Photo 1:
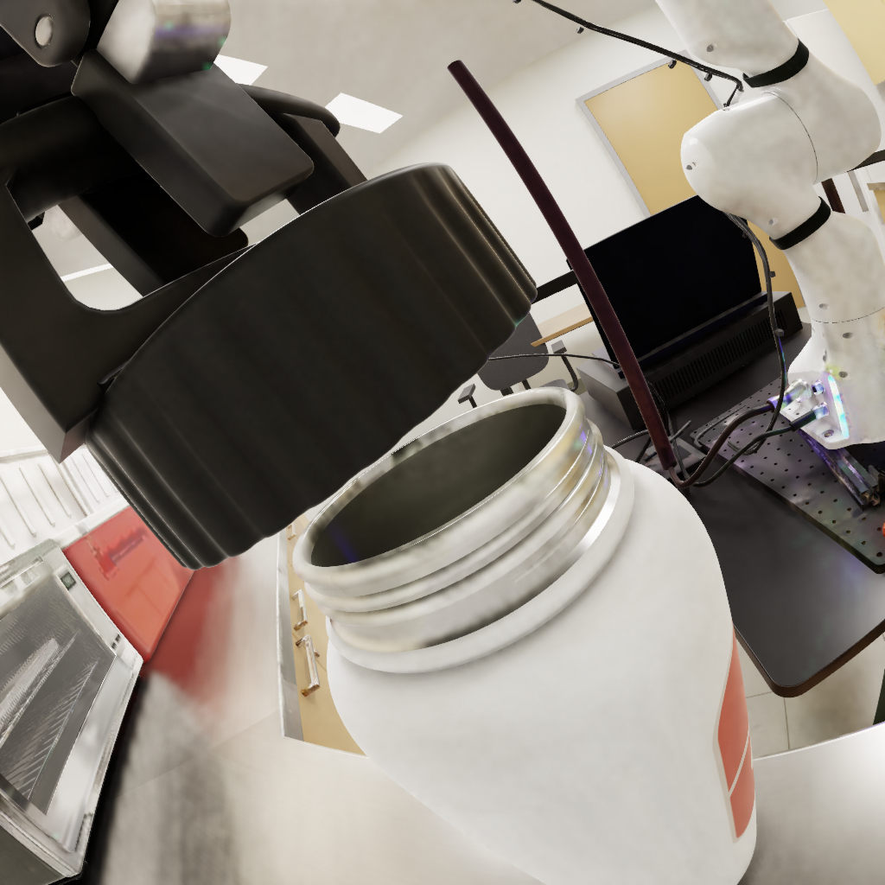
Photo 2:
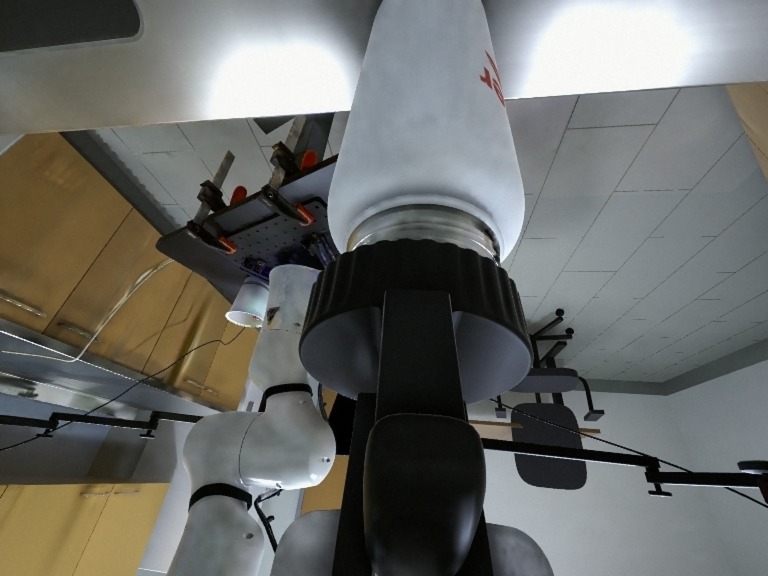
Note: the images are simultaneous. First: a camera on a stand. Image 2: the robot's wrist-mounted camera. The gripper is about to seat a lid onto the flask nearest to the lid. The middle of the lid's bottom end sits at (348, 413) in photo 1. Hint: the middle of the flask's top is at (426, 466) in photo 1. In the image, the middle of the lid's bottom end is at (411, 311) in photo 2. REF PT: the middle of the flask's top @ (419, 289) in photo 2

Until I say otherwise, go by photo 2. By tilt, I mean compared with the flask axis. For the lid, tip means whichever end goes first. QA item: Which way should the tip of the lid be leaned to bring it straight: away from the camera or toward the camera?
The tip should be leaned 8° toward the camera.
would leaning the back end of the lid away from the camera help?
yes
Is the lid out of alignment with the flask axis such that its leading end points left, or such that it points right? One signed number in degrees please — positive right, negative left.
-1
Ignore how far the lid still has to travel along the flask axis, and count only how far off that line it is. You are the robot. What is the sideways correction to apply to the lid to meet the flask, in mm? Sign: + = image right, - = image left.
+2.7 mm
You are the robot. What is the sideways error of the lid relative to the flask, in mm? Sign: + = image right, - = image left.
-2.7 mm
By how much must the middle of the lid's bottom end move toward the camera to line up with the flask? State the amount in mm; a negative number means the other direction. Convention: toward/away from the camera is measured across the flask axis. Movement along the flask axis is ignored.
-13.4
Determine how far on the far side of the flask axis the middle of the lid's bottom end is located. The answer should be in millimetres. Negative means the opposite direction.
-13.4
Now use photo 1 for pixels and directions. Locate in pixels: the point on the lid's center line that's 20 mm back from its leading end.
(271, 311)
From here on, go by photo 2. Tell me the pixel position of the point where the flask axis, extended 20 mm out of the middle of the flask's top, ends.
(418, 334)
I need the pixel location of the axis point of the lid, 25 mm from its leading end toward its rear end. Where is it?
(409, 380)
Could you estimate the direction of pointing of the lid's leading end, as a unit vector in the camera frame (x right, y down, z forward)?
[0.09, -0.76, 0.64]
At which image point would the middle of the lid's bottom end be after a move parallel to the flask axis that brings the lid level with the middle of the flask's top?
(413, 270)
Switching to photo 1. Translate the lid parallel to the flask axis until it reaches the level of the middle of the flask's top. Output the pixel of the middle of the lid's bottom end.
(404, 502)
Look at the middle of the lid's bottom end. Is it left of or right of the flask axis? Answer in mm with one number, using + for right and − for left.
-6.7
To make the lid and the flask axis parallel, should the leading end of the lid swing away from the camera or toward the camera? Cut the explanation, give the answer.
Toward
